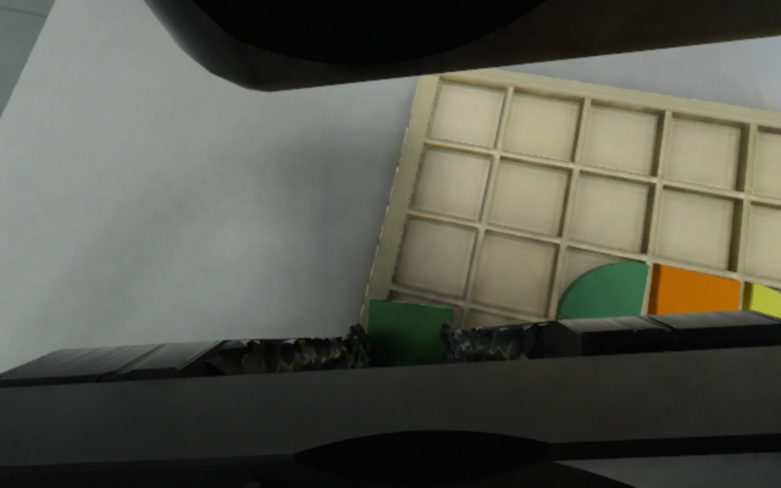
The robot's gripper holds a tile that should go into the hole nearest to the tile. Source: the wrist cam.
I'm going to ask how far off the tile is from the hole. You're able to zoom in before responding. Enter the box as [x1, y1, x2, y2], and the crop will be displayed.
[290, 250, 490, 450]
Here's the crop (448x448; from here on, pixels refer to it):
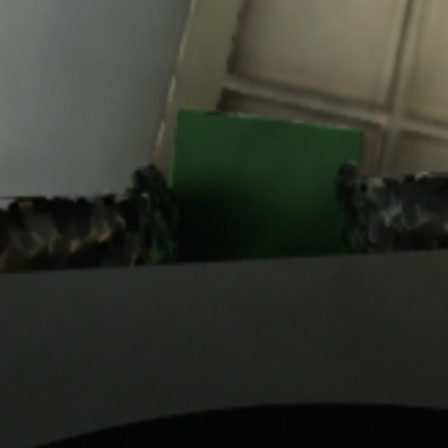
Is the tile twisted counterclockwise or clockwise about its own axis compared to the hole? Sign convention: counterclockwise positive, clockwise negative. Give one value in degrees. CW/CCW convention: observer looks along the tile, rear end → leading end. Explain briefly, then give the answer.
Across its leading end, its midline runs from (171, 197) to (351, 221)
Matched to the hole, that would run from (172, 187) to (350, 232)
So it's rolled about 6° counterclockwise
Answer: 6
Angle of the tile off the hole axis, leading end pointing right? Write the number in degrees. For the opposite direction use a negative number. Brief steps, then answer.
Leading end at (260, 209)
10 mm back along its center line: (259, 221)
If it were straight, that would be at (259, 221)
The difference has a component of 0.3 px right
At about 7.78 px/mm, that's 0.3 / 7.78 = 0.0 mm
Its rear end leans asin(0.0 / 10) = 0° that way
Answer: 0
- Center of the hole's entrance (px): (283, 189)
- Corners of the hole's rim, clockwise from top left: (220, 84), (386, 124), (351, 299), (180, 254)
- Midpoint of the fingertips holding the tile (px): (258, 232)
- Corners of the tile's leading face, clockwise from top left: (182, 106), (360, 128), (343, 317), (159, 291)
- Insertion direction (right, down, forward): [0.07, 0.16, 0.99]
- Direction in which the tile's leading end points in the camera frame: [0.06, 0.15, 0.99]
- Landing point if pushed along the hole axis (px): (261, 197)
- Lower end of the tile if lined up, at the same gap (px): (285, 200)
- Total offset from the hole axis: 3.7 mm
